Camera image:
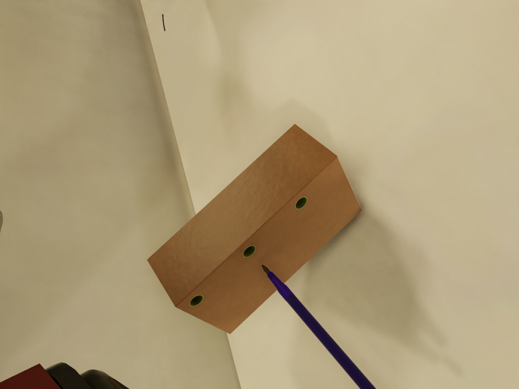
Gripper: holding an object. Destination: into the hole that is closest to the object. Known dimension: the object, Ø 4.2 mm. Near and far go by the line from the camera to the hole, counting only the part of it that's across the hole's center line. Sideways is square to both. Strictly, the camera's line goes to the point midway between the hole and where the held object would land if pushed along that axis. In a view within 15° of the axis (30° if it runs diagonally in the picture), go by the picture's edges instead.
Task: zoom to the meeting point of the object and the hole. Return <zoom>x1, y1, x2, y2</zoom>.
<zoom>220, 210, 330, 320</zoom>
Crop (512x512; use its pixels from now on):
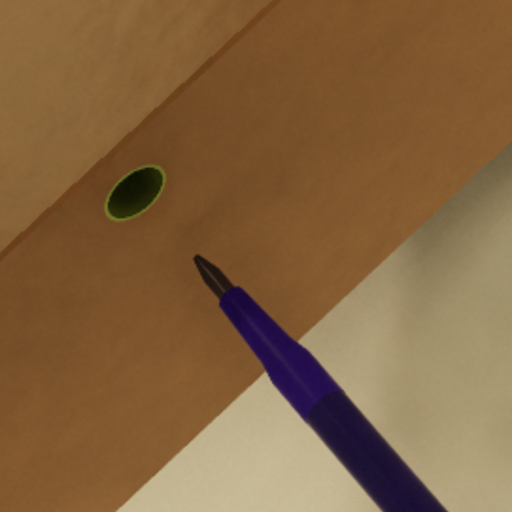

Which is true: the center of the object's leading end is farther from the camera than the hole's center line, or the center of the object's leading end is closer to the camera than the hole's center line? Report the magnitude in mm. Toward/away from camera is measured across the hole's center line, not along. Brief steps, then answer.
Leading end at [196, 257], hole at [135, 193]
Gap along the axis ≈ 3.3 mm
Pushed straight in, it lands at [175, 233]
Its miss has a component of 56.5 px farther from the camera
Scale that way ≈ 6.1 px/mm
Offset = 56.5 / 6.1 = 9.3 mm
Answer: 9.3 mm farther

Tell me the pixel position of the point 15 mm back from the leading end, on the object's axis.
[294, 371]

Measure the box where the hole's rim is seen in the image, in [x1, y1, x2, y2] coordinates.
[107, 167, 162, 218]

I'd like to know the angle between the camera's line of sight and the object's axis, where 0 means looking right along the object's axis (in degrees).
58

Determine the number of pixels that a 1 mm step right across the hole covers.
11.5

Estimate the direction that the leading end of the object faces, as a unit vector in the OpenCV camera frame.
[-0.55, -0.55, 0.63]

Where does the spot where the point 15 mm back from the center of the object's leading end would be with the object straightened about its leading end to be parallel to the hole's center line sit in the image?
[294, 373]
